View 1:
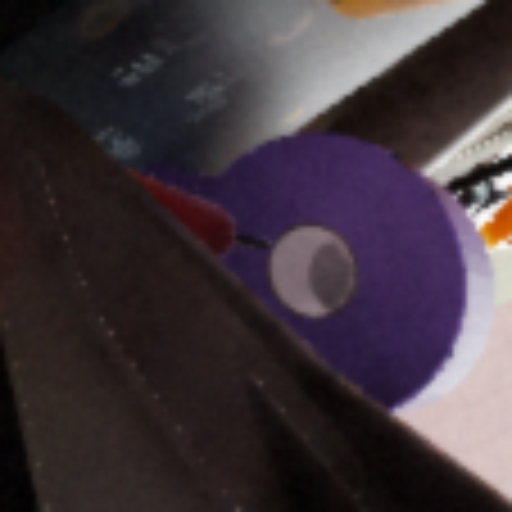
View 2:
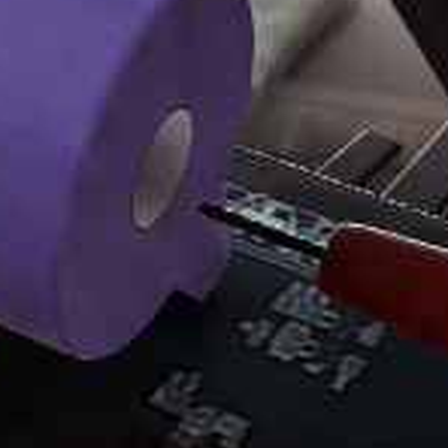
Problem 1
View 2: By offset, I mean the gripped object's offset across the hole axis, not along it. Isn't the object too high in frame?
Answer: No
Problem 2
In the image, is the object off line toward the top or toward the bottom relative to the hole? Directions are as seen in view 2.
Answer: Toward the bottom
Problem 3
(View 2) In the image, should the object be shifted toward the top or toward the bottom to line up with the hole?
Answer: Toward the top
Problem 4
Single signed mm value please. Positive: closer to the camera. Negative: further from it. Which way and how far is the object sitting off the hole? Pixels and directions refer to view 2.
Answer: -5
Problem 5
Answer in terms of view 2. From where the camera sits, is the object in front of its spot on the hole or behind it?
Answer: behind
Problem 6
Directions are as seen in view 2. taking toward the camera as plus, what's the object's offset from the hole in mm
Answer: -5 mm
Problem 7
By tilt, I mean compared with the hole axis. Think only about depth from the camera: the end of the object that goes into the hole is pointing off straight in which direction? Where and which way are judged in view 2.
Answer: Toward the camera
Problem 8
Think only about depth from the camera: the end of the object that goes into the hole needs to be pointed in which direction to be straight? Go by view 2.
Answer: Away from the camera
